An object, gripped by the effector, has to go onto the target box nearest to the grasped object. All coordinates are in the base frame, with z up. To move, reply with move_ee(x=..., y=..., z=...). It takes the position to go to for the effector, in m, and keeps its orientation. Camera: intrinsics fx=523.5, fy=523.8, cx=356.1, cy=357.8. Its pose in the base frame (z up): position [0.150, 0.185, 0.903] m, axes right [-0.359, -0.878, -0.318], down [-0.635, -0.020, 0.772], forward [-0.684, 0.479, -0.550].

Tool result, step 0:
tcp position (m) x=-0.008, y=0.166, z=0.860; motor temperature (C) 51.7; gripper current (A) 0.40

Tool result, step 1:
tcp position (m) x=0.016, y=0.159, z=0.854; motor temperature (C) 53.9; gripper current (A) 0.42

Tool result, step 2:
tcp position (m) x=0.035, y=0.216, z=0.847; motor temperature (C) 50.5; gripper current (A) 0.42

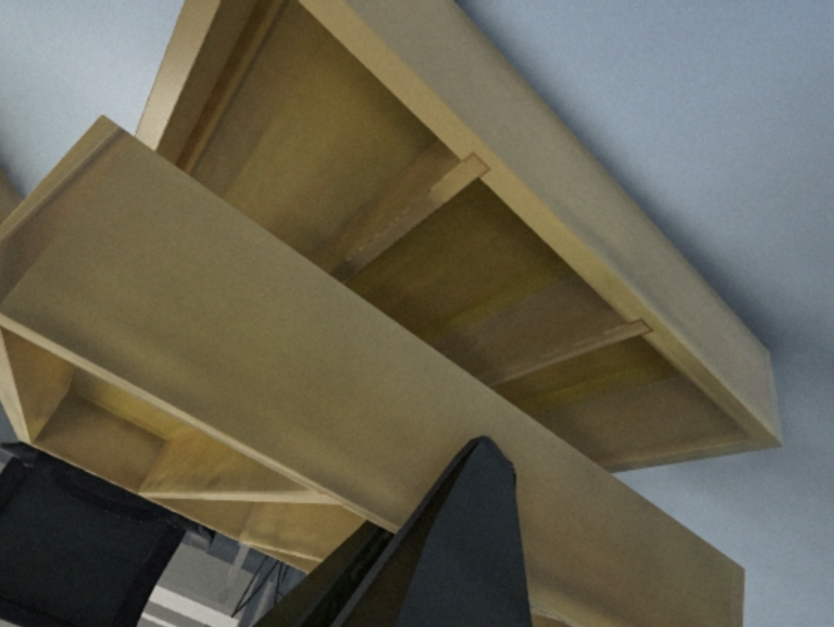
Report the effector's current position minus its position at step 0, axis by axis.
x=0.043, y=0.050, z=-0.013

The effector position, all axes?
x=0.035, y=0.216, z=0.847

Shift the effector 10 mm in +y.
move_ee(x=0.035, y=0.226, z=0.847)
